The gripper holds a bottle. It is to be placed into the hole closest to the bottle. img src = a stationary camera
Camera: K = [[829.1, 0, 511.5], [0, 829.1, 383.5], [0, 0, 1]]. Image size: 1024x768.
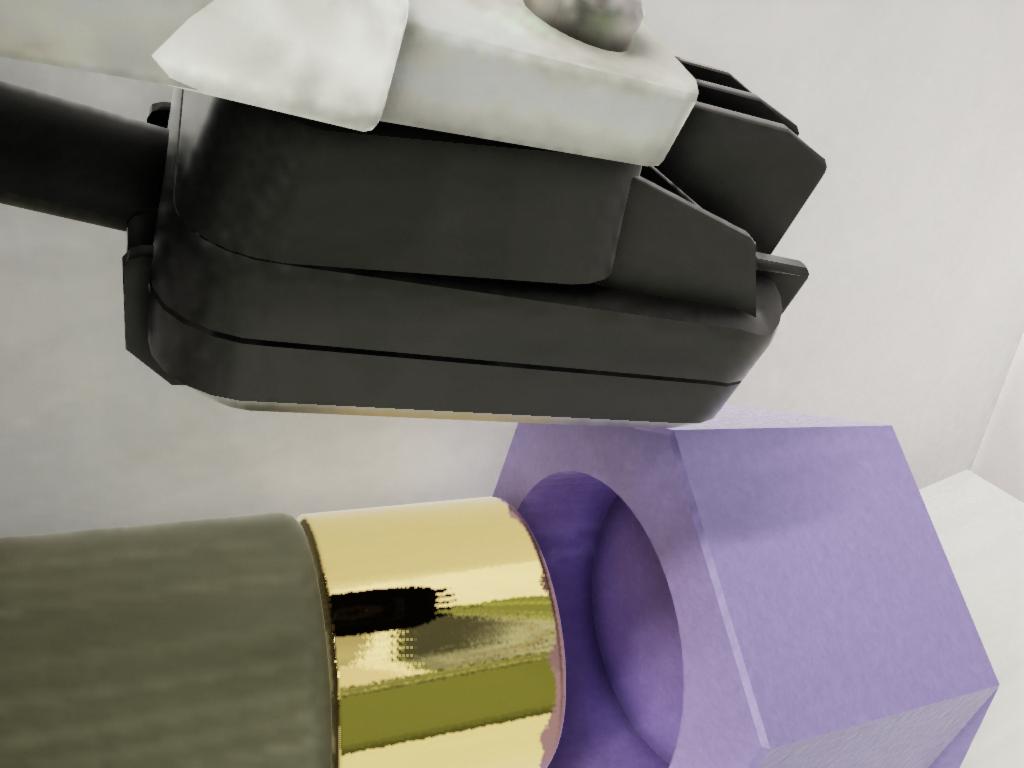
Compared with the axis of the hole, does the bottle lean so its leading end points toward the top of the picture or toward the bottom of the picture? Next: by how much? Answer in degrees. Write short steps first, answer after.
Leading end at (508, 631)
50 mm back along its center line: (181, 684)
If it were straight, that would be at (184, 680)
The difference has a component of 3.3 px toward the bottom of the picture
At about 7.61 px/mm, that's 3.3 / 7.61 = 0.4 mm
Its tail end leans asin(0.4 / 50) = 0° that way
Final answer: 0 deg
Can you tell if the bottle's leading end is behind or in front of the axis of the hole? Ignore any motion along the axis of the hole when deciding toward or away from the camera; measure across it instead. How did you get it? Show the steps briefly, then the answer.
Leading end at (508, 631), hole at (575, 634)
Gap along the axis ≈ 4.1 mm
Pushed straight in, it lands at (530, 628)
Its miss has a component of 44.0 px away from the viewer
Scale that way ≈ 3.18 px/mm
Offset = 44.0 / 3.18 = 13.8 mm
Final answer: behind
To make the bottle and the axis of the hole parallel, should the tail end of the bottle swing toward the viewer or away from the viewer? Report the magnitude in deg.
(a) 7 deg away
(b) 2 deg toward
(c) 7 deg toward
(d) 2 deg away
c
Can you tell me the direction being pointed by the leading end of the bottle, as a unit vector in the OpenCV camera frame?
[0.92, -0.03, 0.39]
